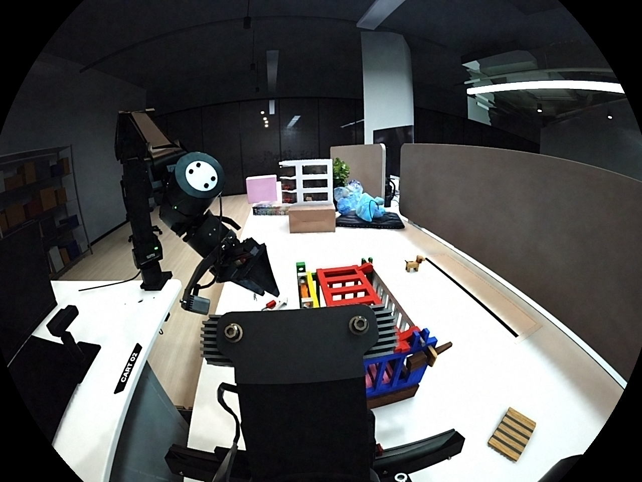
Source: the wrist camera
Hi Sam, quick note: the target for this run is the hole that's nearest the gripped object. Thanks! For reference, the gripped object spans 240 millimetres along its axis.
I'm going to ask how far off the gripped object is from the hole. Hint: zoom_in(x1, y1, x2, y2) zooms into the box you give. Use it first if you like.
zoom_in(250, 240, 350, 340)
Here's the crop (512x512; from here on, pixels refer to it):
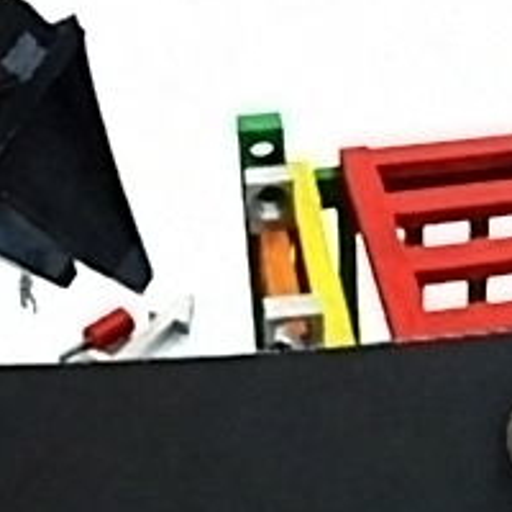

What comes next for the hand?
Swing the gripped object's rear end 5.2° right and 5.1° closer to the camera, pivoting on its leading end. Move the gripped object 3.5 mm right and 5.0 mm farther from the camera. Then guide it straight in.

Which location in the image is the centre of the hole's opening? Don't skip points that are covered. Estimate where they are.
(296, 337)

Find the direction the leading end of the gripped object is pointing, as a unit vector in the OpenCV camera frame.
[-0.08, -0.45, 0.89]

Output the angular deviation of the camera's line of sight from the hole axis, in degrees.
37.7

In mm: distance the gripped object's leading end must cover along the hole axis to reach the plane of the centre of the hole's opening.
3.7 mm

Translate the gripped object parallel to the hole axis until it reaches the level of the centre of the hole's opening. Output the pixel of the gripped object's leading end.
(279, 323)
